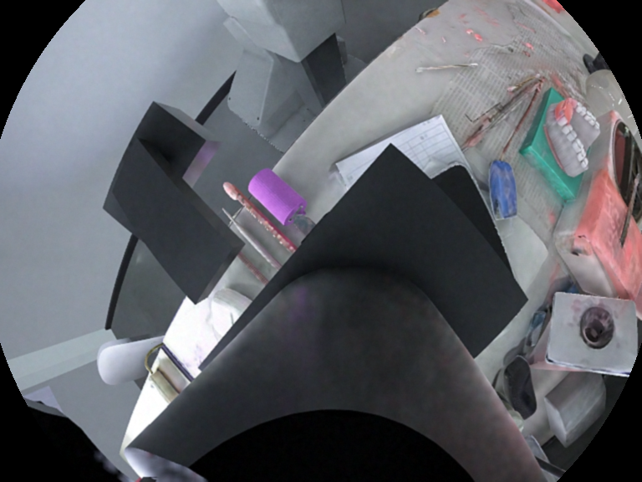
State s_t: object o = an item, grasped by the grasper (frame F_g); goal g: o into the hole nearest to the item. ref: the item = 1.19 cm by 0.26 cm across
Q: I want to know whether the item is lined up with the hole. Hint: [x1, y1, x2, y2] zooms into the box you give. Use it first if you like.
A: [230, 170, 330, 270]
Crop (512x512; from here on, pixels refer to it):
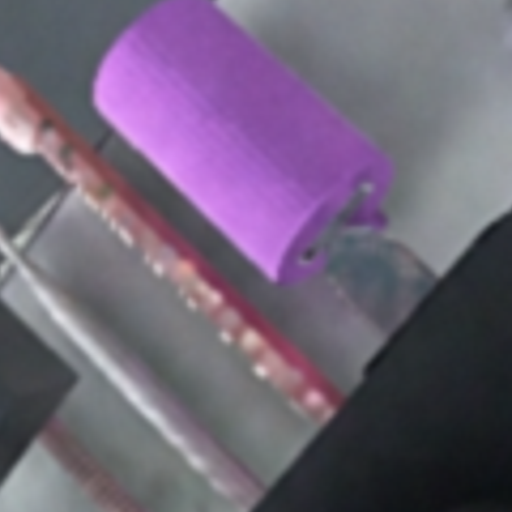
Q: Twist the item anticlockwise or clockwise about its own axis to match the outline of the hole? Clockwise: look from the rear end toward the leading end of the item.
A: Anticlockwise
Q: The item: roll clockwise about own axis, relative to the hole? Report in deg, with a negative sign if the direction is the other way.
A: 9
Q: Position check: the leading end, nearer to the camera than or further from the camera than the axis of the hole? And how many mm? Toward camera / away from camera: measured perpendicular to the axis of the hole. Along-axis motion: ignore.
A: Hard to tell from this view: probably between 11 mm nearer and 1 mm nearer. I'd look again from closer, or from another side.
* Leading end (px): (333, 235)
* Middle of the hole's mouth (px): (336, 223)
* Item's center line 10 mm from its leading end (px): (382, 281)
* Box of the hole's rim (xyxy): [299, 185, 372, 260]
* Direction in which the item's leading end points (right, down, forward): [-0.72, -0.68, 0.14]
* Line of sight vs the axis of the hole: 73 degrees
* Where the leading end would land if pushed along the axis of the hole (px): (321, 224)
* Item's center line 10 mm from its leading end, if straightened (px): (382, 281)
